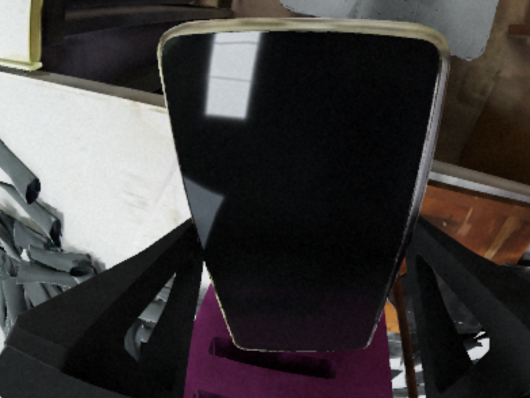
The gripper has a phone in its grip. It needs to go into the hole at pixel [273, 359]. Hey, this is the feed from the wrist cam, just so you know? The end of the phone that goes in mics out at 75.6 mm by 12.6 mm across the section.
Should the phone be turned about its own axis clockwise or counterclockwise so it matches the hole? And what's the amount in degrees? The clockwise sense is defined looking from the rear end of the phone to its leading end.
clockwise, 6°
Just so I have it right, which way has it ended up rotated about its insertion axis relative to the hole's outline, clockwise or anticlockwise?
Anticlockwise
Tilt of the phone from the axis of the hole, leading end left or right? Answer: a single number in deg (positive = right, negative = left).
10
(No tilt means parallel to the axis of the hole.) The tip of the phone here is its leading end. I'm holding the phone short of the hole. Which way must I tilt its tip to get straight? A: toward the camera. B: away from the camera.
A
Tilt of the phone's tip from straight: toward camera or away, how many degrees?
Away, 8°
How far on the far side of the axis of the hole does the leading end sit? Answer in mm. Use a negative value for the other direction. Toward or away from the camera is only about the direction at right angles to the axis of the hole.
8
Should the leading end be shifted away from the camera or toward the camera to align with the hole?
toward
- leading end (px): (302, 343)
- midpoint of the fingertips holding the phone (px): (304, 230)
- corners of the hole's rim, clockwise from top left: (213, 335), (336, 360), (335, 379), (207, 353)
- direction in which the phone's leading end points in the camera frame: [-0.02, 0.86, 0.51]
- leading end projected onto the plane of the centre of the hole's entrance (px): (297, 356)
